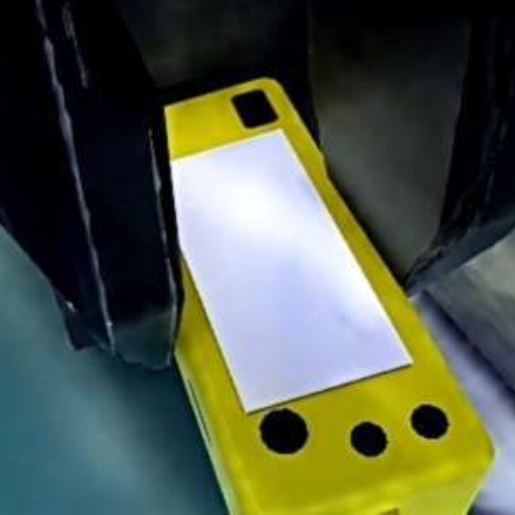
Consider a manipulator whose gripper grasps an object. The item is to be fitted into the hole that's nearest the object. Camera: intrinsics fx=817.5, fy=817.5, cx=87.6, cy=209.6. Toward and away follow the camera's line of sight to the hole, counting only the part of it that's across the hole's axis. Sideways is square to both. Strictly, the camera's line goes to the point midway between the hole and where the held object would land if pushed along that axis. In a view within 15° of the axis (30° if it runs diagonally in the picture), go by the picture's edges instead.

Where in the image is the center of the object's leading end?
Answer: [194, 141]
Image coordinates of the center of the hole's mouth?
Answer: [177, 144]
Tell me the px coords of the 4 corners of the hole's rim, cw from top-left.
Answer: [76, 112], [262, 58], [266, 173], [103, 220]
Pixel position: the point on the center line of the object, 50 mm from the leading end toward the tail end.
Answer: [329, 438]
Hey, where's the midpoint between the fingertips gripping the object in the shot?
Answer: [267, 325]
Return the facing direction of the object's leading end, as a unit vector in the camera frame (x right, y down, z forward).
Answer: [-0.22, -0.73, 0.65]
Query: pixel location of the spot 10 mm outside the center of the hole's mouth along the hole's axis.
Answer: [197, 186]
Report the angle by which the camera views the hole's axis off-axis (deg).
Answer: 43 degrees
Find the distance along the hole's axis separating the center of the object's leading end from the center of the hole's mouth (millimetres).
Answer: 2.4 mm
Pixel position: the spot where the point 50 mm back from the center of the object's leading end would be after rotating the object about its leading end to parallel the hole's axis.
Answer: [332, 421]
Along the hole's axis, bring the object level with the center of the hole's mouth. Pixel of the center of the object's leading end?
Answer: [189, 132]
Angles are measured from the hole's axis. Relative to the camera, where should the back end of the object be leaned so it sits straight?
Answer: Toward the camera
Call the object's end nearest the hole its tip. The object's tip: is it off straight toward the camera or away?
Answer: Toward, by 5°.
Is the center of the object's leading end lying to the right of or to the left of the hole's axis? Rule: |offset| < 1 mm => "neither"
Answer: right
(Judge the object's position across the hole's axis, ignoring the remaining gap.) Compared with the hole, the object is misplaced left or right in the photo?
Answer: Right
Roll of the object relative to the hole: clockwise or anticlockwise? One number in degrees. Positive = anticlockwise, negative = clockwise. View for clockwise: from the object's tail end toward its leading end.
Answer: 1
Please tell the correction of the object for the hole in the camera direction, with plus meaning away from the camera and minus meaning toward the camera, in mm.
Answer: +1.3 mm
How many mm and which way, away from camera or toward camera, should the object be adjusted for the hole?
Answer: 1.3 mm away from the camera.
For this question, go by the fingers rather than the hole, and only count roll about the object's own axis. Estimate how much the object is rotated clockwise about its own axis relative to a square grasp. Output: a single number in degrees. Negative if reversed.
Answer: -2
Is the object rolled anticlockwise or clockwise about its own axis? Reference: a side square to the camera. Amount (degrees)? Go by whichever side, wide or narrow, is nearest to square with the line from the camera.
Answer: clockwise, 12 degrees
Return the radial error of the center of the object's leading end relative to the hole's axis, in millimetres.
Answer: 2.8 mm
